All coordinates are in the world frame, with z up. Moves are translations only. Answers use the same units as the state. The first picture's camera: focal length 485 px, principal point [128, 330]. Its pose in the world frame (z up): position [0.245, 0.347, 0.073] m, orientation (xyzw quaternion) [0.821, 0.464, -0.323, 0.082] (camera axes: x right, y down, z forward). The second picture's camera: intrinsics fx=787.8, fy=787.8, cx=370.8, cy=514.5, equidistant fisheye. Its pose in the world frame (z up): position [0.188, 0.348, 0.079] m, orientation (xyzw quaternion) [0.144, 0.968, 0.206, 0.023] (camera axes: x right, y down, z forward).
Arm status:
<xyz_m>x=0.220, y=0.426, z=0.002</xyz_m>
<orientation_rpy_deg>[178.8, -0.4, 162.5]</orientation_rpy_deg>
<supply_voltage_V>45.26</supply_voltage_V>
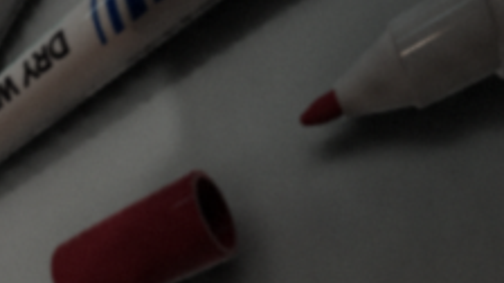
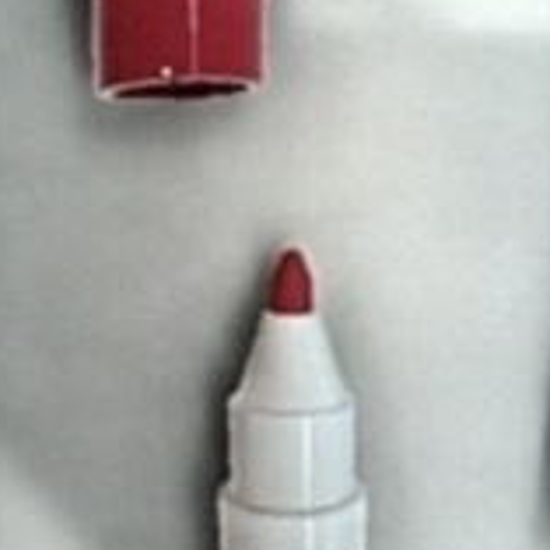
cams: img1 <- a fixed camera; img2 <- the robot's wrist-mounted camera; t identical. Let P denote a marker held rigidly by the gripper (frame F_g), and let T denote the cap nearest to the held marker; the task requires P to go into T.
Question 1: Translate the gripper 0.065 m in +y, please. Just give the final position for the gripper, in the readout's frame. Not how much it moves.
x=0.220, y=0.491, z=0.002
